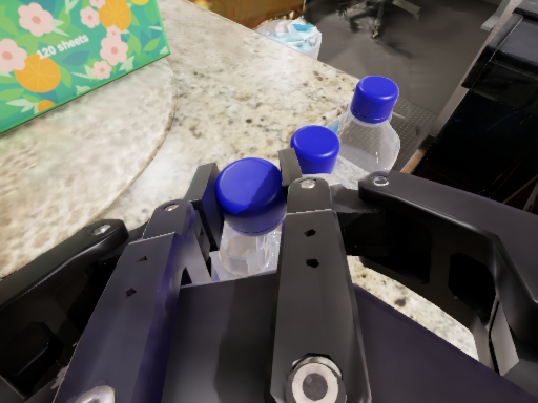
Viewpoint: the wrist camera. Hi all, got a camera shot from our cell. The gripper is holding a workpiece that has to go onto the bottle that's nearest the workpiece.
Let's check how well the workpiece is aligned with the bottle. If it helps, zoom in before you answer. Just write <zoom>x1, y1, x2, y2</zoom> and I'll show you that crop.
<zoom>170, 120, 320, 270</zoom>
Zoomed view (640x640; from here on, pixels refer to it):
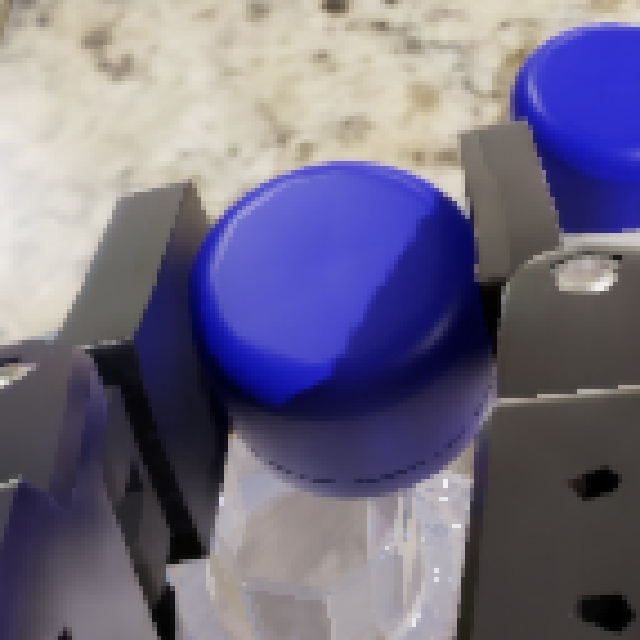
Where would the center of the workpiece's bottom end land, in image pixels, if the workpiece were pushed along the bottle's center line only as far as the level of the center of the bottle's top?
[363, 410]
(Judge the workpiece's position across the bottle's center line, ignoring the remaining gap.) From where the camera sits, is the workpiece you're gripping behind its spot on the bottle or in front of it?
Behind
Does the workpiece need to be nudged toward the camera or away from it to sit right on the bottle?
Toward it
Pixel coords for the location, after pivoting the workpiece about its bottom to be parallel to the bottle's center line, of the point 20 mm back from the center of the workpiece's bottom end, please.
[355, 258]
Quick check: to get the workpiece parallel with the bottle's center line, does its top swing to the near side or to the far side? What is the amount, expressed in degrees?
far side, 2°
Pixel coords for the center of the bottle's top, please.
[307, 498]
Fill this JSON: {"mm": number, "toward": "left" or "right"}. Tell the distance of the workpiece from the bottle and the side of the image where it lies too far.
{"mm": 7.0, "toward": "right"}
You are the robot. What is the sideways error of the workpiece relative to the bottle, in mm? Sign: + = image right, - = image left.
+7.0 mm
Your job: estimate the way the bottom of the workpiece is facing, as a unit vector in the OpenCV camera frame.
[0.11, 0.52, 0.85]
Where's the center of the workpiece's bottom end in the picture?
[361, 375]
